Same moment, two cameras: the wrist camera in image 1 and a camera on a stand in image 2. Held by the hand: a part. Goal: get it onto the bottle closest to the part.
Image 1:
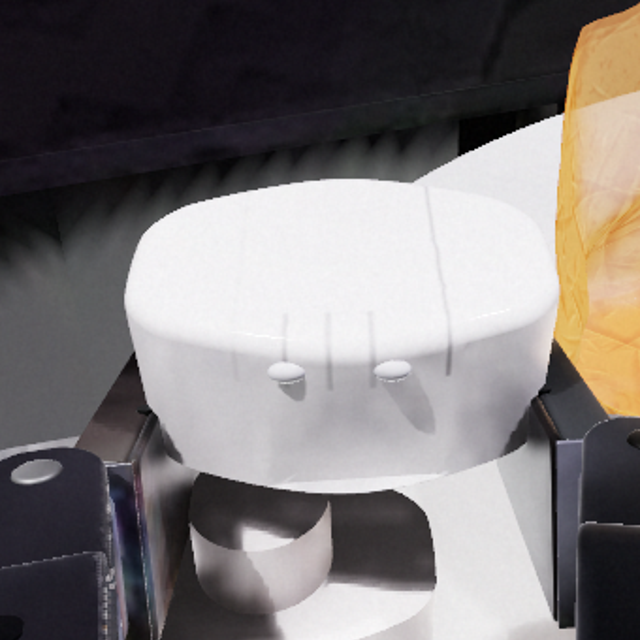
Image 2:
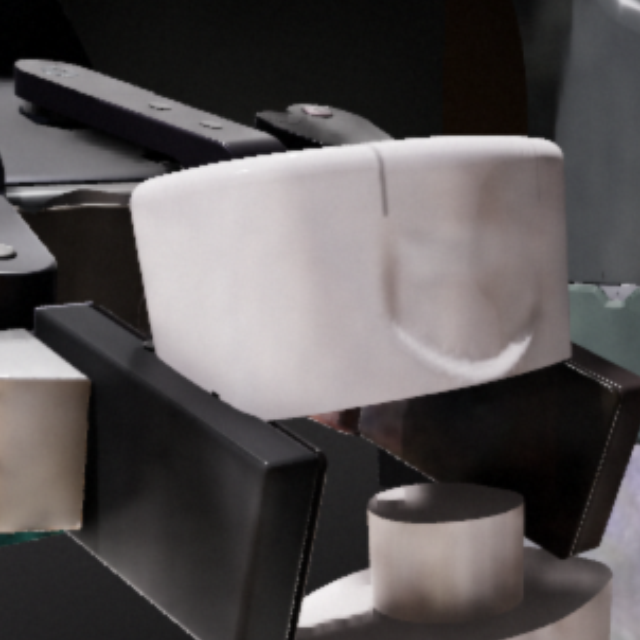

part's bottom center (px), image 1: [347, 391]
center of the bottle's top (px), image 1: [258, 494]
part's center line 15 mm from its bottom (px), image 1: [344, 295]
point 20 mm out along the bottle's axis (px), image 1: [245, 370]
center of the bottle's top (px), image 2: [445, 500]
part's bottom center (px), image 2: [378, 385]
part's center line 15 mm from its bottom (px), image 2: [362, 229]
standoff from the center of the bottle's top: 15 mm
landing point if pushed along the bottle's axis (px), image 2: [384, 525]
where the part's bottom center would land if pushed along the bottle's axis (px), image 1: [350, 479]

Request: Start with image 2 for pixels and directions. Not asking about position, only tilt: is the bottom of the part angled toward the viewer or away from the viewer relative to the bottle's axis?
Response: toward

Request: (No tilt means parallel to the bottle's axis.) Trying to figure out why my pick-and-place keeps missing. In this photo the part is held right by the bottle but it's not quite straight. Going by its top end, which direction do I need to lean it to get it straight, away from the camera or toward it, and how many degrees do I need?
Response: Toward the camera, 3°

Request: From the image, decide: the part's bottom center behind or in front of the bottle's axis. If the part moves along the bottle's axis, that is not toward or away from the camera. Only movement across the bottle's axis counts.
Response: in front

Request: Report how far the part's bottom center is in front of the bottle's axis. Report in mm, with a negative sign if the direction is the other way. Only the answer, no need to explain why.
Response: 10

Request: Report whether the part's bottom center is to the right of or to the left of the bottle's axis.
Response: left

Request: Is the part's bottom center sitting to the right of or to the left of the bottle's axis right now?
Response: left

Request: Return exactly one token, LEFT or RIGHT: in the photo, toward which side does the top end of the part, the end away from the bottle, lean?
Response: LEFT

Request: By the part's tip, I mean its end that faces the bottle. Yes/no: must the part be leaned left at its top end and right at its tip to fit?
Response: no
